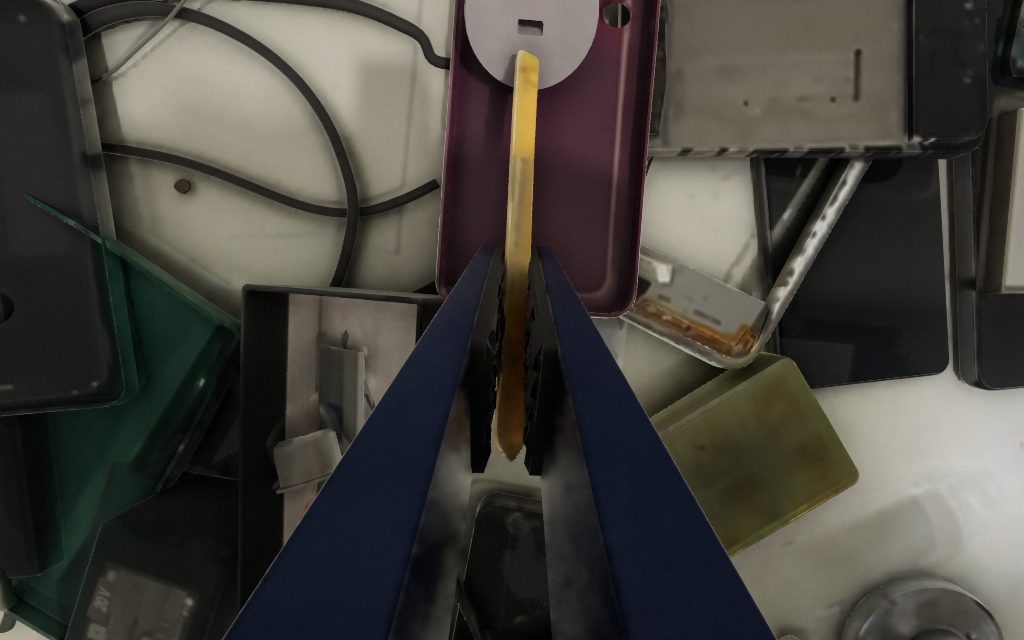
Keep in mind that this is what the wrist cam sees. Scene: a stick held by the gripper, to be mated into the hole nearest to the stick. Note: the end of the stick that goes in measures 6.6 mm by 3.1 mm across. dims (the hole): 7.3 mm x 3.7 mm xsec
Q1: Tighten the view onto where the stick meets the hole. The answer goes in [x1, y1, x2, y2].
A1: [450, 0, 620, 170]
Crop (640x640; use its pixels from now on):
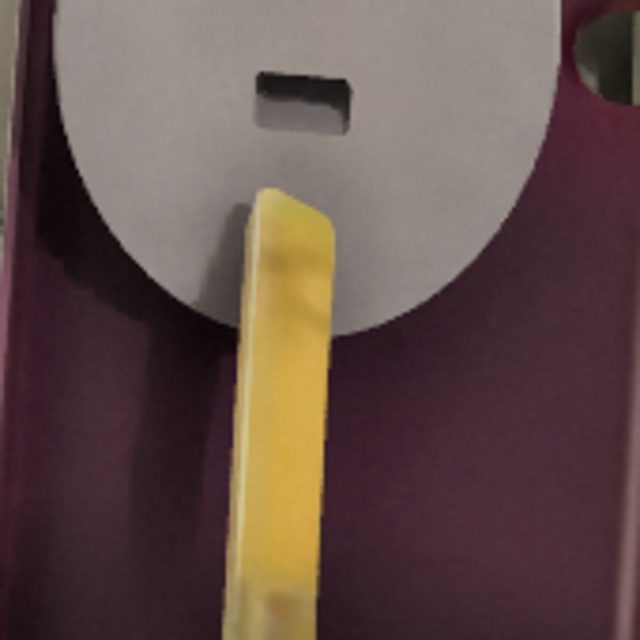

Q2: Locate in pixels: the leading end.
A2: [290, 213]

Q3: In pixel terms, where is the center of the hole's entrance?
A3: [302, 104]

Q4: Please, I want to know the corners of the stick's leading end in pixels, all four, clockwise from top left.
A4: [258, 178], [335, 211], [321, 245], [245, 214]

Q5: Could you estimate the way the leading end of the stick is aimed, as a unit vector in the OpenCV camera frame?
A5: [0.05, -0.98, 0.20]

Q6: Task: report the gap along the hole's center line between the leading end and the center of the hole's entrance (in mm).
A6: 5

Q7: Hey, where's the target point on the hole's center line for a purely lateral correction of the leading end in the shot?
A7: [299, 152]

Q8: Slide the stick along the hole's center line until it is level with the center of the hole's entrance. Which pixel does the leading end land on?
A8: [294, 166]

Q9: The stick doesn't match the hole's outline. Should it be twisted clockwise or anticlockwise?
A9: anticlockwise

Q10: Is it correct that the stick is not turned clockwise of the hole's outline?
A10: No

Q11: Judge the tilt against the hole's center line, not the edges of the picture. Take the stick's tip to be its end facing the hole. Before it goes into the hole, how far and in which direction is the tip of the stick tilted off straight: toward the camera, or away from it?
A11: 2° toward the camera

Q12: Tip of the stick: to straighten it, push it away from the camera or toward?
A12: Away

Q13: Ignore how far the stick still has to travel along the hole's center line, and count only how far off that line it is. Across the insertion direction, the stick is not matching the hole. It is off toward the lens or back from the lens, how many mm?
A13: Back from the lens, 4 mm.

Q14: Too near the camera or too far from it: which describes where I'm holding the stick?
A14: Too far from it.
